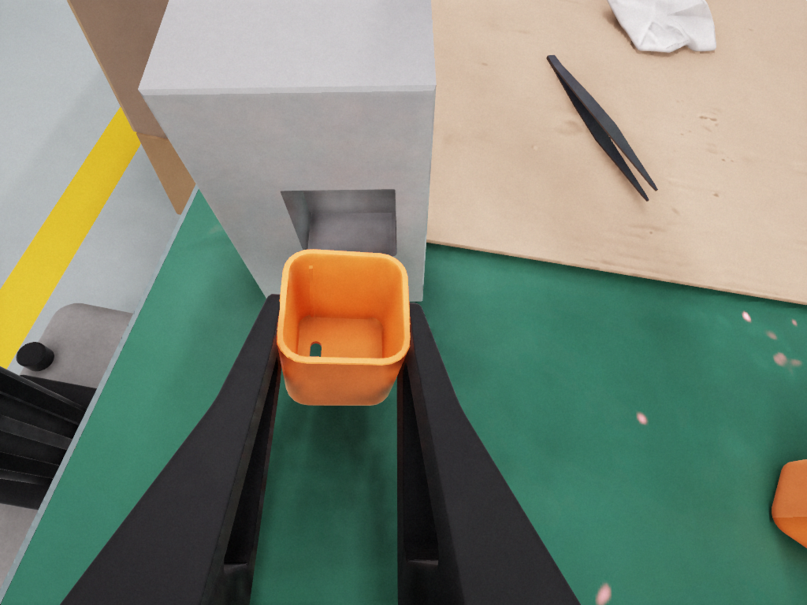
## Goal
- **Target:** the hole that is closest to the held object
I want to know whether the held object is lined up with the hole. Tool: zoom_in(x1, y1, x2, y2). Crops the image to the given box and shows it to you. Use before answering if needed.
zoom_in(170, 140, 500, 470)
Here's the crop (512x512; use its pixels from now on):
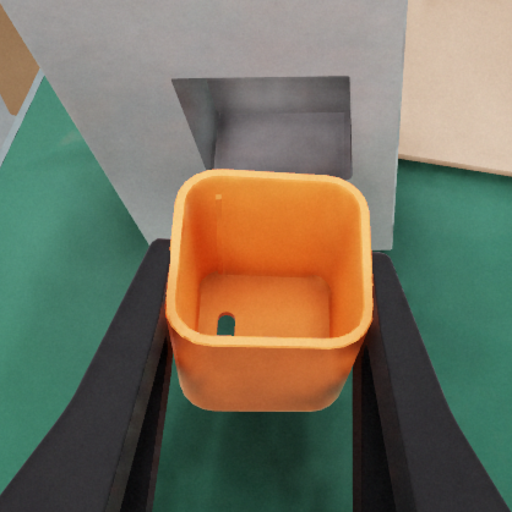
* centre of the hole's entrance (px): x=272, y=135
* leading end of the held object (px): x=270, y=224
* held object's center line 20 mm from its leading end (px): x=267, y=320
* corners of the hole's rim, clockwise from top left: x=170, y=78, x=349, y=75, x=353, y=180, x=210, y=182
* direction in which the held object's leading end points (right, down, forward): [-0.04, -0.87, 0.50]
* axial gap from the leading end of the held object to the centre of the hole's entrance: 22 mm
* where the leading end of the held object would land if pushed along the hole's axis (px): x=275, y=129

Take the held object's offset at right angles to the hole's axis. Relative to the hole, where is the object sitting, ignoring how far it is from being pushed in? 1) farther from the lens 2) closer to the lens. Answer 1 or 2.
2

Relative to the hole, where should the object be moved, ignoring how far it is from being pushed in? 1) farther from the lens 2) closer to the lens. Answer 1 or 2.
1

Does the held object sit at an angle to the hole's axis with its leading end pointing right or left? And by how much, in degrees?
1° left

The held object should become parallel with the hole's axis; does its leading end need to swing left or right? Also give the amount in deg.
1° right

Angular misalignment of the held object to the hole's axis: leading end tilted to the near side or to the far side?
far side

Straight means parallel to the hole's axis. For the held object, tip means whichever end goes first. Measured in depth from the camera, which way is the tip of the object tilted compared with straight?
Away from the camera

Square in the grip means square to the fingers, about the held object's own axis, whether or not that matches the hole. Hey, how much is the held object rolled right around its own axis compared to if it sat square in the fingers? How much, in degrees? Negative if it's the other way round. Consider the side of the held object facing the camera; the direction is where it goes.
-1

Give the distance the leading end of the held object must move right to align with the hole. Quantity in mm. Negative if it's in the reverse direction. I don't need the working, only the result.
-1

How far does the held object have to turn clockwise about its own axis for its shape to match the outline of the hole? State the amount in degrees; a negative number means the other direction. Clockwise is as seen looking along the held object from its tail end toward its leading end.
-10

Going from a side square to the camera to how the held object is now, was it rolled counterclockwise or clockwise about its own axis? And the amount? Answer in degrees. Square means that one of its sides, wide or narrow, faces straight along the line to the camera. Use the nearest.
2° clockwise
